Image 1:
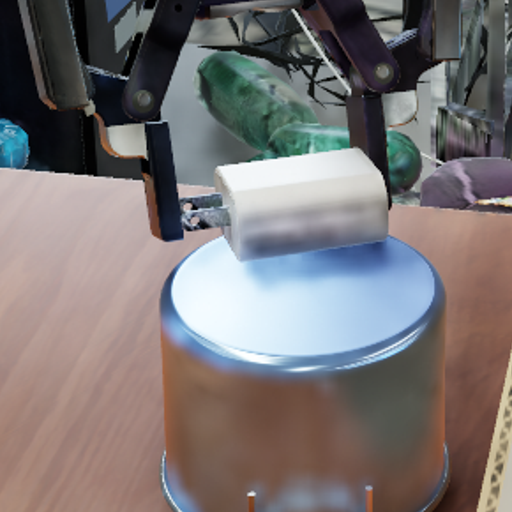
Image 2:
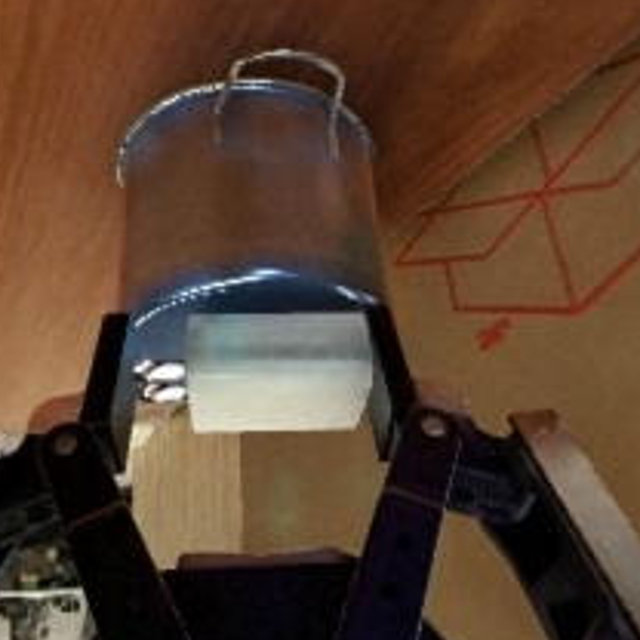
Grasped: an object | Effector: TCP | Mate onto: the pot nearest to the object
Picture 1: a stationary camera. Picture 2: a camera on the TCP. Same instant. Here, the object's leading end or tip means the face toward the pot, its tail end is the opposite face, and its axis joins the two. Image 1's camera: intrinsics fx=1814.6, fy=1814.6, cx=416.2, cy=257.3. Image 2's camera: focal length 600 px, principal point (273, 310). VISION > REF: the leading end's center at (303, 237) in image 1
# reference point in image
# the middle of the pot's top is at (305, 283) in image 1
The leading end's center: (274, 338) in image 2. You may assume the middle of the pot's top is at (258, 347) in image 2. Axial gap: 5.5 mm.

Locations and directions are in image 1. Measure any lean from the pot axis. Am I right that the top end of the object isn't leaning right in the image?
Yes
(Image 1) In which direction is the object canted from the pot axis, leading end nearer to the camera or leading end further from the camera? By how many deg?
Nearer, 7°
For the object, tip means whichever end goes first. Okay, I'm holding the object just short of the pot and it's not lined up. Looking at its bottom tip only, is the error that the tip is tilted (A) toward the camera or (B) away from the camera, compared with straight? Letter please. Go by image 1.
A
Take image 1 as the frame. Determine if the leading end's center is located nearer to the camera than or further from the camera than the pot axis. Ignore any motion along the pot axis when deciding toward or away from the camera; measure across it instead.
Further
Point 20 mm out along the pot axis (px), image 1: (305, 226)
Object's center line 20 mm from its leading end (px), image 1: (298, 178)
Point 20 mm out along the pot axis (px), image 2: (261, 407)
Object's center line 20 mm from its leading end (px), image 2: (277, 401)
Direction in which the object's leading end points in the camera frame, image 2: [-0.04, -0.83, 0.55]
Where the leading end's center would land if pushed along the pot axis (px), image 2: (273, 321)
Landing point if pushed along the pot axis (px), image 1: (303, 252)
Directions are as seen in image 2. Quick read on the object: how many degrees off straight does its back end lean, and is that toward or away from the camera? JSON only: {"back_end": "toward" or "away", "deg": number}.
{"back_end": "toward", "deg": 7}
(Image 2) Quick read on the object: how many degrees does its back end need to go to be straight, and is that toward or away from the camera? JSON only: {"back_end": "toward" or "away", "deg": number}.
{"back_end": "away", "deg": 7}
